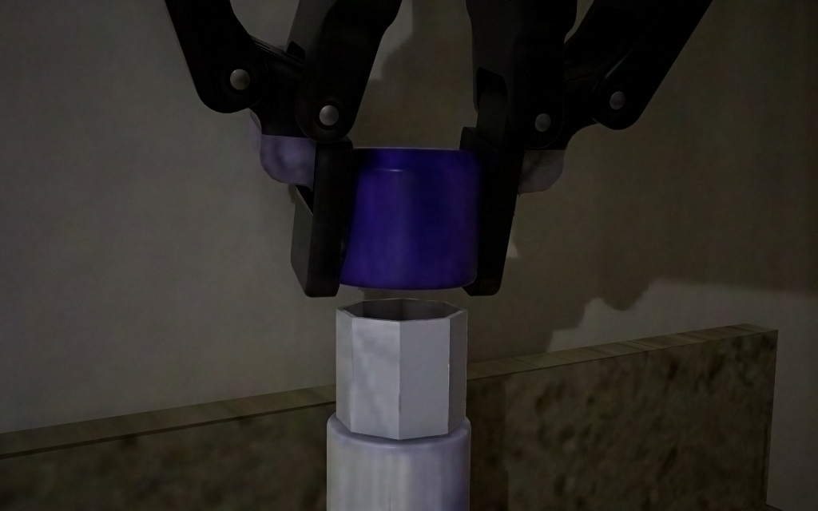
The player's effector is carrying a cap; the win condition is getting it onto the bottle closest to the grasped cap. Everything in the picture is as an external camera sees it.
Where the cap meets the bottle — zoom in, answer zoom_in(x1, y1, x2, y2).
zoom_in(240, 40, 560, 360)
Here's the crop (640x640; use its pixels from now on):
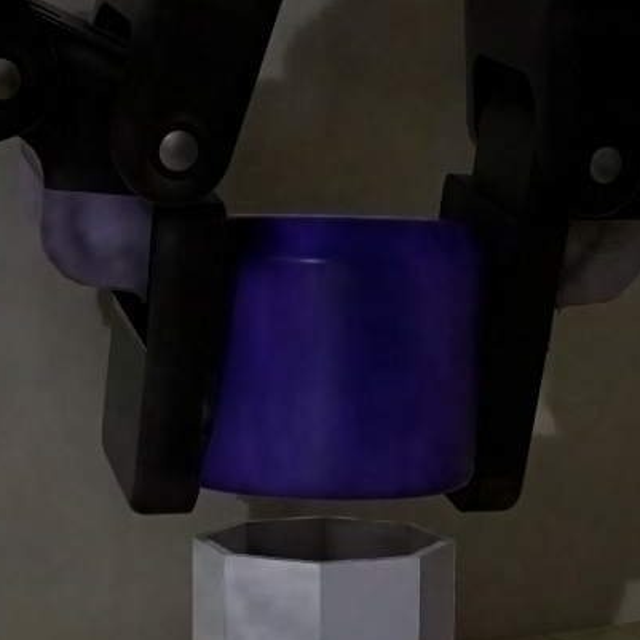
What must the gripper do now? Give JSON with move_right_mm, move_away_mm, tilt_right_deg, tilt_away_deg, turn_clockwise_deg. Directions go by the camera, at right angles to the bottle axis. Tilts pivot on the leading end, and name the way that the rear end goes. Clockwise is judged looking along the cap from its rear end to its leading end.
{"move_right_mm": 0.2, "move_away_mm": 0.3, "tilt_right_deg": -1, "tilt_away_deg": -1, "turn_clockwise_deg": 0}
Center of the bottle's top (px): (322, 538)
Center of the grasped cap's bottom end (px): (321, 481)
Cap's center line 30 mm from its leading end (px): (326, 228)
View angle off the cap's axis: 82°
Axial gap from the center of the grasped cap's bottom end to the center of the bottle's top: 7.0 mm
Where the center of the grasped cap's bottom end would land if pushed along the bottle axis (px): (320, 538)
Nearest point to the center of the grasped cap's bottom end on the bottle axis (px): (323, 480)
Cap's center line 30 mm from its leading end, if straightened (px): (323, 228)
